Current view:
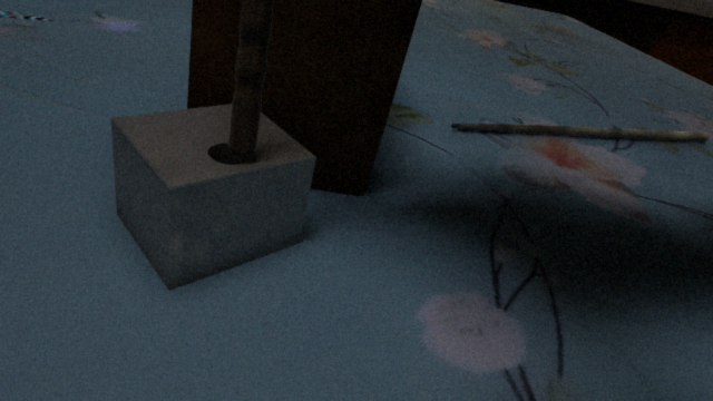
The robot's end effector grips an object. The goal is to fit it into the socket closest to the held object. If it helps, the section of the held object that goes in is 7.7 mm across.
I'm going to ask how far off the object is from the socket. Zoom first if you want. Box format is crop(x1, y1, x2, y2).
crop(170, 70, 310, 210)
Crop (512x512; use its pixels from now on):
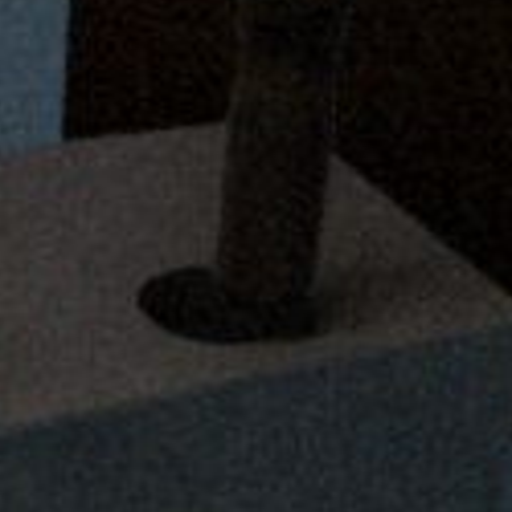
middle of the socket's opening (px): [219, 304]
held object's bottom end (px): [262, 293]
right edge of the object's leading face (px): [313, 299]
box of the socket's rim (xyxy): [137, 265, 298, 345]
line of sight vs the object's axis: 60°
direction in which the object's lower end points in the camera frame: [-0.22, 0.81, 0.54]
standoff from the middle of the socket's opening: 2.4 mm
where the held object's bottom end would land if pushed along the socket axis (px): [259, 320]
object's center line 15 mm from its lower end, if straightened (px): [280, 115]

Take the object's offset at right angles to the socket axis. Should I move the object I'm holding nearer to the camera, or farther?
I should move it farther.

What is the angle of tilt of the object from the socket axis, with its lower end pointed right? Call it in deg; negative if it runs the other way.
0
